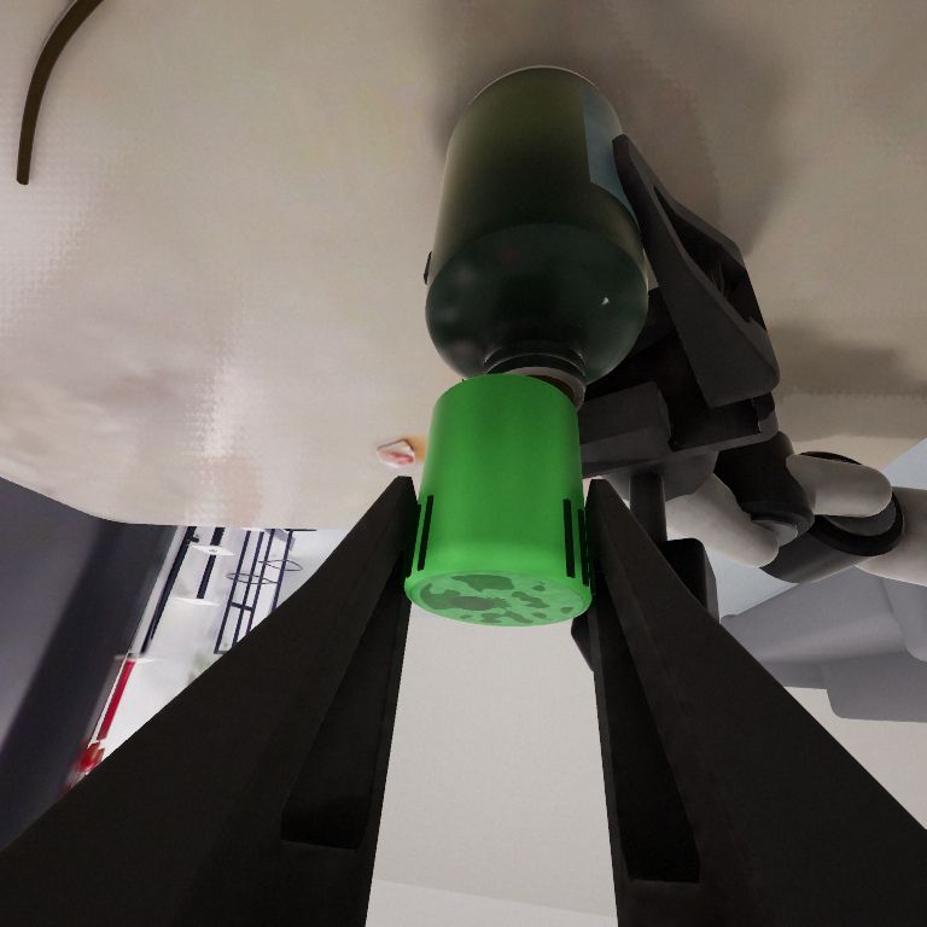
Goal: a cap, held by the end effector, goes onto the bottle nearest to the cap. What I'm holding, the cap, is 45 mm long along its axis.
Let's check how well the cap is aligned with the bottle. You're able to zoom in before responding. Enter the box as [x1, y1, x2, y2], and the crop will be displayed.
[320, 230, 730, 640]
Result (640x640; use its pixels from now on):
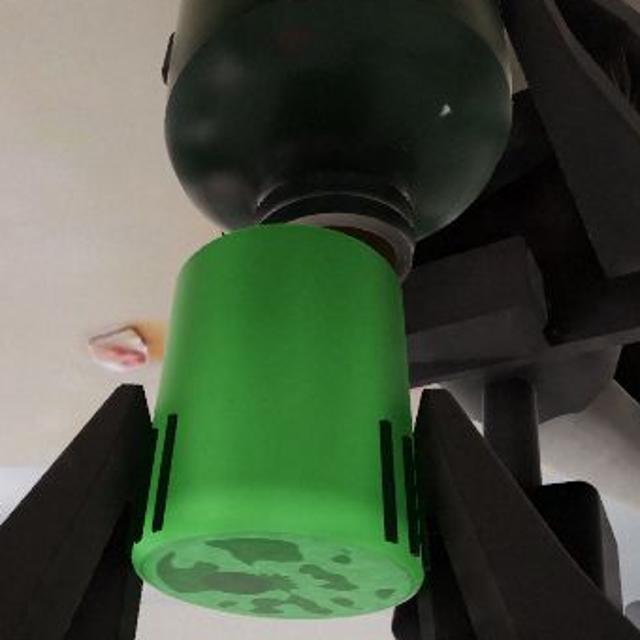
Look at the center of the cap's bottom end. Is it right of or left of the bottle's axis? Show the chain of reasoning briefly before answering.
Leading end at (286, 304), bottle at (332, 269)
Gap along the axis ≈ 5.0 mm
Pushed straight on, it lands at (287, 278)
Its miss has a component of 44.9 px left
Scale that way ≈ 6.17 px/mm
Offset = 44.9 / 6.17 = 7.3 mm
Answer: Left
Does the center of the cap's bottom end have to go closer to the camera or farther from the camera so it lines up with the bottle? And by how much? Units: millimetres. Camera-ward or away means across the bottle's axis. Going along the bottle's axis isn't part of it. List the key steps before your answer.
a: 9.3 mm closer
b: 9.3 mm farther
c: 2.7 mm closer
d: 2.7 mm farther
Leading end at (286, 304), bottle at (332, 269)
Gap along the axis ≈ 5.0 mm
Pushed straight on, it lands at (287, 278)
Its miss has a component of 9.5 px farther from the camera
Scale that way ≈ 3.56 px/mm
Offset = 9.5 / 3.56 = 2.7 mm
Answer: c
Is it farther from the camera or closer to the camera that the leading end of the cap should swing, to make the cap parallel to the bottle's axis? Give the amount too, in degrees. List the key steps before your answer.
Leading end at (286, 304)
30 mm back along its center line: (279, 472)
If it were straight, that would be at (280, 482)
The difference has a component of 8.2 px closer to the camera
At about 2.33 px/mm, that's 8.2 / 2.33 = 3.5 mm
Its back end leans asin(3.5 / 30) = 7° that way, so its leading end points farther from the camera
Answer: Closer, 7 degrees
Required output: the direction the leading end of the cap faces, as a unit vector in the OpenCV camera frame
[0.08, -0.82, 0.56]
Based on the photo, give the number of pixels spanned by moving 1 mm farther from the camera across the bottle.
3.7
